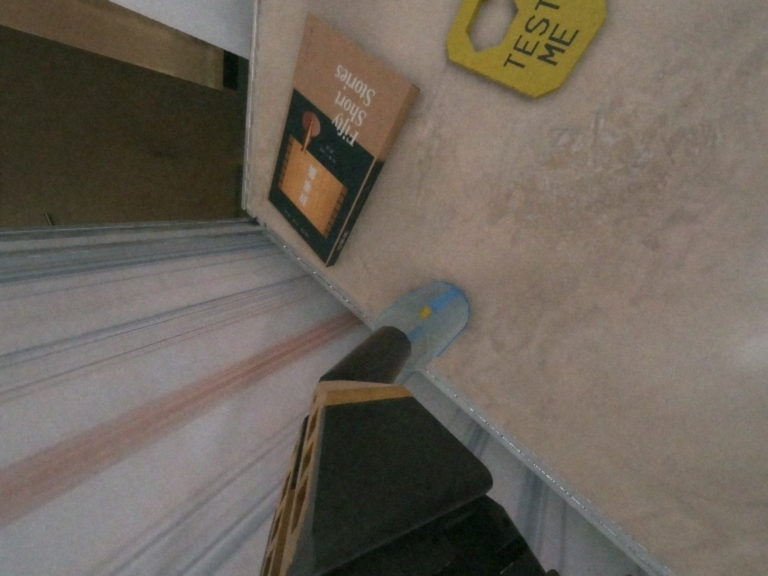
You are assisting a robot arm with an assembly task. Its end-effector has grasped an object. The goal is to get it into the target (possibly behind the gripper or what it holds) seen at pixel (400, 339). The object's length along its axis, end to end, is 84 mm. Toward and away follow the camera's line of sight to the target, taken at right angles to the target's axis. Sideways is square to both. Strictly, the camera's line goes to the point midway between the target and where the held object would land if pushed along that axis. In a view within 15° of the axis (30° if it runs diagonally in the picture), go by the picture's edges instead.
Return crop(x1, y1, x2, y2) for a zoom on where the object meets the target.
crop(330, 290, 480, 440)
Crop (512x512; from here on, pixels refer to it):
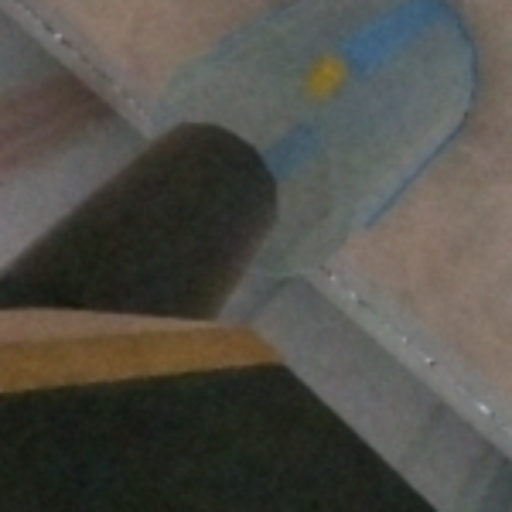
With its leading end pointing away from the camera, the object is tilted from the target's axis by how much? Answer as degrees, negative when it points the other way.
14
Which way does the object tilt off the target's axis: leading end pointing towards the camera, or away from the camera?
Away
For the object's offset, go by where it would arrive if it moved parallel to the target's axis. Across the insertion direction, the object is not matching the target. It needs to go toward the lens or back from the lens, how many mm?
Toward the lens, 7 mm.
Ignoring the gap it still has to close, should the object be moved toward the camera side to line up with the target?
Yes
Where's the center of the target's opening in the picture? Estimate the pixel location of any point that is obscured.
[239, 170]
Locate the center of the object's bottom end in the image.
[206, 193]
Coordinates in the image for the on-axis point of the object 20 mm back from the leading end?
[170, 234]
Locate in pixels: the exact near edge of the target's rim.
[307, 119]
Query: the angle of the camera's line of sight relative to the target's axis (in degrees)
43
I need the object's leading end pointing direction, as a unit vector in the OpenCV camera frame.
[0.37, -0.20, 0.91]
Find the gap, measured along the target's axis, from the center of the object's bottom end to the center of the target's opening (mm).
5
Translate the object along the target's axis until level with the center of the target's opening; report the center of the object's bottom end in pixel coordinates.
[220, 182]
